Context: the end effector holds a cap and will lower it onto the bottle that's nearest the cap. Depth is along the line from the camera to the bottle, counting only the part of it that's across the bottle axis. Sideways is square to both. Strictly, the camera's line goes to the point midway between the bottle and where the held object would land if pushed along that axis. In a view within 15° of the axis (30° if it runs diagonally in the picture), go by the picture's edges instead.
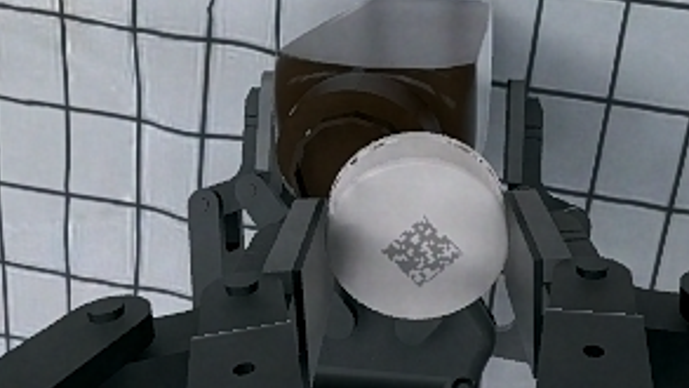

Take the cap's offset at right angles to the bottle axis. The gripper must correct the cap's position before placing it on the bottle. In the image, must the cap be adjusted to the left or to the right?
To the left
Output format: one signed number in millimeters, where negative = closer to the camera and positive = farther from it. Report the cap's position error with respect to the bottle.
-10.2
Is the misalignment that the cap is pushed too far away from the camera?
No
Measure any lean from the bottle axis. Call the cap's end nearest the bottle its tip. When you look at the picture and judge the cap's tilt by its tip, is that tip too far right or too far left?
The tip is too far left.
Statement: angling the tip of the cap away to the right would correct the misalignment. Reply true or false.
true
